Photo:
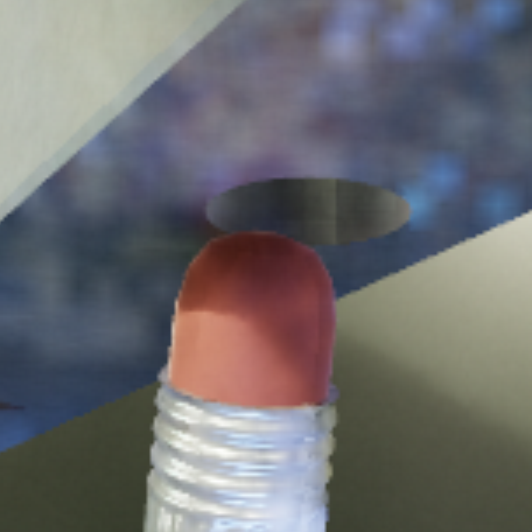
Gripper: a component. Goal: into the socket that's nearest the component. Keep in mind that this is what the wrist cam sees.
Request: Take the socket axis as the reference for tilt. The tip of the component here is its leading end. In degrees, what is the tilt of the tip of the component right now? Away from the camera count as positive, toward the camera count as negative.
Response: -27°

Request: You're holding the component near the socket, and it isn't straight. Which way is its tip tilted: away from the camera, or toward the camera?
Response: toward

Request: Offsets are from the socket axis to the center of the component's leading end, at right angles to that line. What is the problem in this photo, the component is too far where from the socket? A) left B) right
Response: A

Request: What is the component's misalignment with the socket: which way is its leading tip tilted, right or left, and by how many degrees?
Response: Right, 6 degrees
